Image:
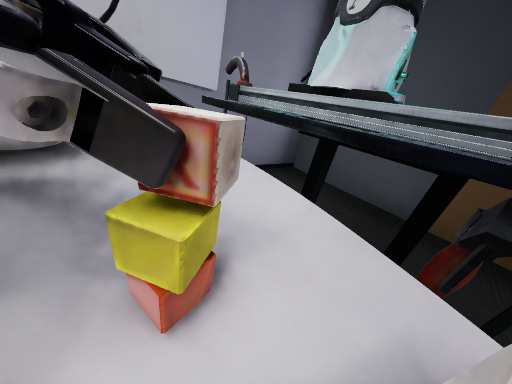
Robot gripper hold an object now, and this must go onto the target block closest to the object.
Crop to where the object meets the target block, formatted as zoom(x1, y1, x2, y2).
zoom(20, 20, 290, 290)
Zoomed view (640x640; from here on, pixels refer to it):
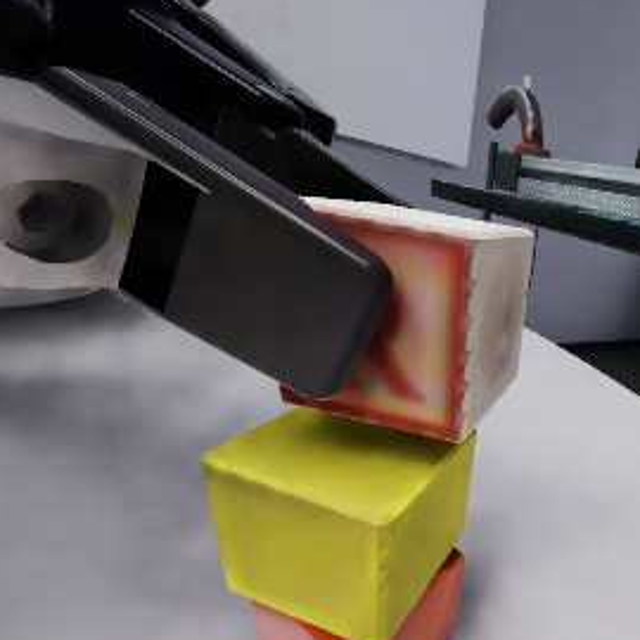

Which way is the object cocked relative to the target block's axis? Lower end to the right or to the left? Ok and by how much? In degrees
2.1° right

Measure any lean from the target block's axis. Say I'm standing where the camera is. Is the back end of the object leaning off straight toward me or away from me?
Away

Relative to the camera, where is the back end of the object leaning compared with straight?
Away from the camera

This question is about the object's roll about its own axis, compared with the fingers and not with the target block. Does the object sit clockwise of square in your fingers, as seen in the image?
Yes

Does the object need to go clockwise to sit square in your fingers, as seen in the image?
No

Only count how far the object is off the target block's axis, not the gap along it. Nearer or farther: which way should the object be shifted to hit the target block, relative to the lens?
Nearer

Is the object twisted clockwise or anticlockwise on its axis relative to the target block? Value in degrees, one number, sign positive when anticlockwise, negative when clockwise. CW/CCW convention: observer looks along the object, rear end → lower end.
4.3

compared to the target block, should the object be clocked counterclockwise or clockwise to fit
clockwise

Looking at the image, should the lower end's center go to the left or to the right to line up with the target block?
Left

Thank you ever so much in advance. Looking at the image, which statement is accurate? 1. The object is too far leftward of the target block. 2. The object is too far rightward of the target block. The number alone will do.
2

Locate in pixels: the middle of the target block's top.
[360, 437]

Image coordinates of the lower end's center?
[416, 389]

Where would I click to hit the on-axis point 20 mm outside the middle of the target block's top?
[358, 321]

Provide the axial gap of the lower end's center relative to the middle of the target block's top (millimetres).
6.6

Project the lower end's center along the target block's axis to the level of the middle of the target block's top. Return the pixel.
[414, 421]

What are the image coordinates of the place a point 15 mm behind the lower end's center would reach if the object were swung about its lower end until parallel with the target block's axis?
[420, 306]
